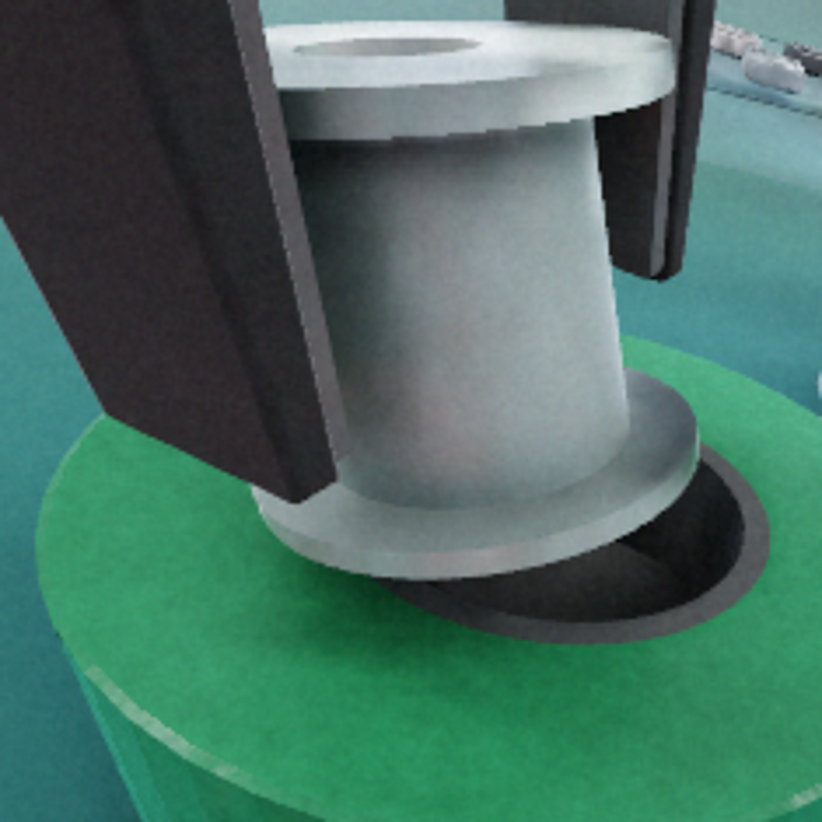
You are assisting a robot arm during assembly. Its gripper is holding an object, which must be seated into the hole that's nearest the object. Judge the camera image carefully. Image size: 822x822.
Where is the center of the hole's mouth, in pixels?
[563, 497]

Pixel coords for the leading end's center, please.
[489, 458]

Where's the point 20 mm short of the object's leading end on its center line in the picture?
[446, 281]

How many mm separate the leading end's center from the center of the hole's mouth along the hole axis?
10.6 mm

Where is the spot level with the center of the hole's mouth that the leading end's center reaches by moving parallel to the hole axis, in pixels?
[488, 531]

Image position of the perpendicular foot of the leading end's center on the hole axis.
[569, 429]

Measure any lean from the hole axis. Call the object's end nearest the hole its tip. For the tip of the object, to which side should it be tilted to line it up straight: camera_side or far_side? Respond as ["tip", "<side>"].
["tip", "far_side"]

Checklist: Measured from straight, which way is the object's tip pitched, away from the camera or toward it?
The tip is pitched 5° toward the camera.

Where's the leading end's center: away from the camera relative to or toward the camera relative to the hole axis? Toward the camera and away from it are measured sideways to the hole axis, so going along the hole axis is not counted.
toward

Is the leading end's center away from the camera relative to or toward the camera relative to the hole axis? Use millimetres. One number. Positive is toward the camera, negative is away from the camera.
9.2

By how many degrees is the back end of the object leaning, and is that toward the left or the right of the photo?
13°, toward the left.
